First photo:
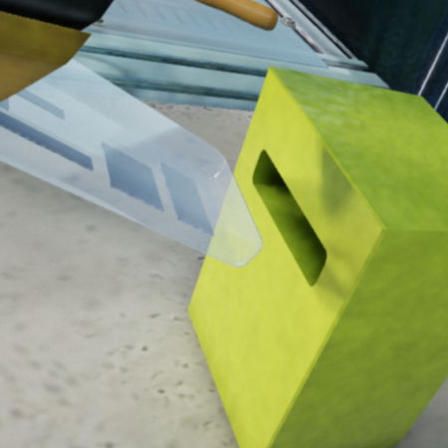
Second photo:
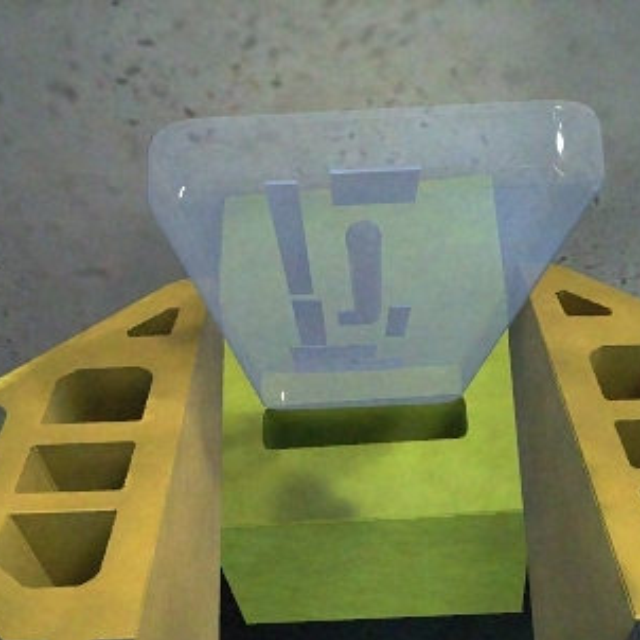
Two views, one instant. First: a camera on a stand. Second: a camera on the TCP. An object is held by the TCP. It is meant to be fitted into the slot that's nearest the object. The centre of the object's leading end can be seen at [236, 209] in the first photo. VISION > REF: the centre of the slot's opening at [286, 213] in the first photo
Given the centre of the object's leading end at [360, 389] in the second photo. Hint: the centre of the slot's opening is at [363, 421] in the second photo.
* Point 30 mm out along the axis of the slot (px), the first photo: [155, 208]
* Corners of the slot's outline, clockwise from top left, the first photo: [262, 146], [329, 255], [312, 290], [250, 179]
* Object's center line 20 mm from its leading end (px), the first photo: [160, 167]
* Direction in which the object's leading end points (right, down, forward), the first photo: [0.59, 0.34, 0.74]
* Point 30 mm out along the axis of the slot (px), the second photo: [350, 332]
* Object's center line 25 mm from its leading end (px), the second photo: [361, 366]
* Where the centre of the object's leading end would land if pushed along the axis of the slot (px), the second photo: [365, 423]
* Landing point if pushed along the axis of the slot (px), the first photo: [285, 211]

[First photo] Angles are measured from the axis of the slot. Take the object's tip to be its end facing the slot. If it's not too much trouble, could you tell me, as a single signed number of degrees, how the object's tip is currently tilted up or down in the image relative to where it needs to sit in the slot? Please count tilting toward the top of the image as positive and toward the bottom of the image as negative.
-21.8°

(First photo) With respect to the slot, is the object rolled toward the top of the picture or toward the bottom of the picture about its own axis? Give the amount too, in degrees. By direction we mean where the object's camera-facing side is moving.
0.1° down

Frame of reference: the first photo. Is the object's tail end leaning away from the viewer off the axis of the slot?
No
